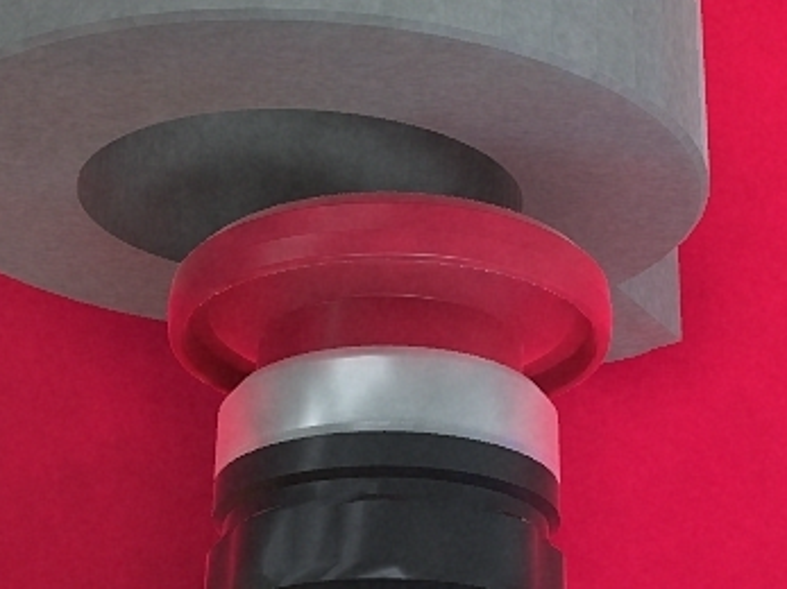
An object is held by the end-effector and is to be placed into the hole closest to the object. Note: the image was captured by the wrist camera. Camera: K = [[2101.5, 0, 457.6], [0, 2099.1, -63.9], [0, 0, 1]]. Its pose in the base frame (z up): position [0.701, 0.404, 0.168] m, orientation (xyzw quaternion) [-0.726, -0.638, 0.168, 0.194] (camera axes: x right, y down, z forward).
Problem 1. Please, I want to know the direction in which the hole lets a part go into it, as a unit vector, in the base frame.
[-0.99, 0.14, 0.00]

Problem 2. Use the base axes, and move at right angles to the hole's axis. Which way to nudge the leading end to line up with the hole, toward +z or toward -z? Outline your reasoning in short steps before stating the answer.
Move to the right ≈ -8.5 mm, along [0.14, 0.99, -0.06]
Move away from the viewer ≈ 2.0 mm, along [-0.01, -0.06, -1.00]
z: -8.5 × -0.06 + 2.0 × -1.0 = -1.5 mm
=> -z

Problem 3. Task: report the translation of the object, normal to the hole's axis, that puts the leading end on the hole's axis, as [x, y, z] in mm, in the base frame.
[-1.2, -8.5, -1.5]

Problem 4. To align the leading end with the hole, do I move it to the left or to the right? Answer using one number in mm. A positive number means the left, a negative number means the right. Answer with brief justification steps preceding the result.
Leading end at (391, 264), hole at (301, 203)
Gap along the axis ≈ 6.4 mm
Pushed straight in, it lands at (393, 198)
Its miss has a component of 92.1 px to the right
Scale that way ≈ 10.9 px/mm
Offset = 92.1 / 10.9 = 8.4 mm
=> 8.4

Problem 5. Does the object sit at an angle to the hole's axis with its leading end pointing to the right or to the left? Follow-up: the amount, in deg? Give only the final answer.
Left, 1°

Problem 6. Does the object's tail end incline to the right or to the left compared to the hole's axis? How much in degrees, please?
Right, 1°

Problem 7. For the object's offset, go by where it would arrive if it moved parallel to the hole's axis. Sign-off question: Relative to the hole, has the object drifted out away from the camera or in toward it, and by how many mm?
In toward the camera, 2.0 mm

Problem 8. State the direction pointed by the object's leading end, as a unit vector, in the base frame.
[-0.99, 0.13, -0.06]

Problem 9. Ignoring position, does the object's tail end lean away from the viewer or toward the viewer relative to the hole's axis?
Toward

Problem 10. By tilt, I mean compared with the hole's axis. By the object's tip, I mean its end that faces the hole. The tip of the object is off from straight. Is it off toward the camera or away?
away

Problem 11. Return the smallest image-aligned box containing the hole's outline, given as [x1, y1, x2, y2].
[76, 108, 523, 281]

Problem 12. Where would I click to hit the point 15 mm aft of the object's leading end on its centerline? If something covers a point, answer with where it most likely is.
(388, 425)

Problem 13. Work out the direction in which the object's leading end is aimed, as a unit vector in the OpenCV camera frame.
[0.00, -0.84, 0.55]
